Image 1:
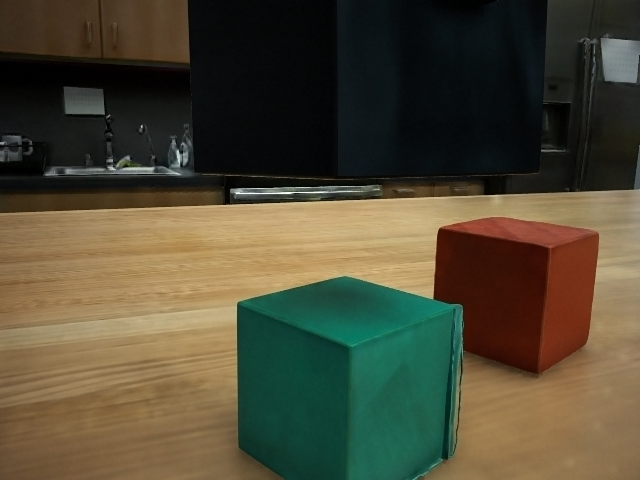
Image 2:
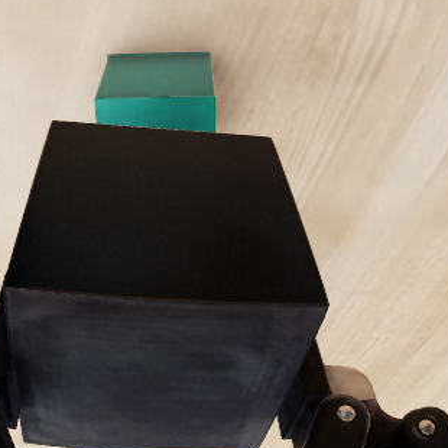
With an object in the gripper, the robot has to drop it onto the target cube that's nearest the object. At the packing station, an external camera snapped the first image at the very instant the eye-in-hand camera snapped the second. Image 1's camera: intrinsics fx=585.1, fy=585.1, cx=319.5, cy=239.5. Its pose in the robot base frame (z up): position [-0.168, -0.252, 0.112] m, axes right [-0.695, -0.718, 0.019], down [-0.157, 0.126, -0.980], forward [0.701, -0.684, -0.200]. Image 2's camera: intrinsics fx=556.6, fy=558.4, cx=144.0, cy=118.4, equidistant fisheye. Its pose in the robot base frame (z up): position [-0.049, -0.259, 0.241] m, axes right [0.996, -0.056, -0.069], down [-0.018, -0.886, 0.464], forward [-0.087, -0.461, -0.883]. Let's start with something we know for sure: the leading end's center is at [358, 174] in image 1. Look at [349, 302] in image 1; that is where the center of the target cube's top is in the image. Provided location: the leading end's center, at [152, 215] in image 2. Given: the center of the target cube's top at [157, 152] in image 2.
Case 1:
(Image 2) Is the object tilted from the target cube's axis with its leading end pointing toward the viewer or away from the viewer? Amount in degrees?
1° toward
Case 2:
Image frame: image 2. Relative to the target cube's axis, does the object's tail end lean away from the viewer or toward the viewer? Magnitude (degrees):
1° away
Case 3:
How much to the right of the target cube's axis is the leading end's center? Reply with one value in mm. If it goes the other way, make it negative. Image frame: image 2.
0.4
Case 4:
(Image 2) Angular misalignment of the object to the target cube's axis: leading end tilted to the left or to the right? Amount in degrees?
4° left
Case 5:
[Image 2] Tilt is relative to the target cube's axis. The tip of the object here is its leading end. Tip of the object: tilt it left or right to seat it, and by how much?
Right by 4°
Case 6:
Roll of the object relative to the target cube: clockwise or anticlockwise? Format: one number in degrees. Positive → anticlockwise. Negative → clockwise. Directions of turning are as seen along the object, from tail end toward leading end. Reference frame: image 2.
-8
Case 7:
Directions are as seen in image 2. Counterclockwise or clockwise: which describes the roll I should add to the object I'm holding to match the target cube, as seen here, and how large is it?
Counterclockwise, 8°.
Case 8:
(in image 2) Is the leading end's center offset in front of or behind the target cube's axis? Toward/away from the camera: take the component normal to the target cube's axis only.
Behind
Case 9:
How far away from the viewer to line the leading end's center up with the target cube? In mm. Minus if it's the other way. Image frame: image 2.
-2.4
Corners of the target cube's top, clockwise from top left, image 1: [234, 300], [347, 273], [463, 305], [351, 346]
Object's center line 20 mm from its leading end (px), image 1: [359, 98]
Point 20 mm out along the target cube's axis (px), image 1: [351, 232]
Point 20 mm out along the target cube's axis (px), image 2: [154, 182]
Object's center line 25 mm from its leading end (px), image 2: [152, 269]
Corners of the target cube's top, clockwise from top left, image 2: [92, 98], [216, 95], [215, 201], [104, 202]
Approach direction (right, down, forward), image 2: [0.07, -0.46, 0.88]
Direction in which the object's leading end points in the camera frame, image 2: [0.00, -0.49, 0.87]
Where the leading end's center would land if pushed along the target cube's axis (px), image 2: [157, 157]
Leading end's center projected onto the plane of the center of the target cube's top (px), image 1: [354, 301]
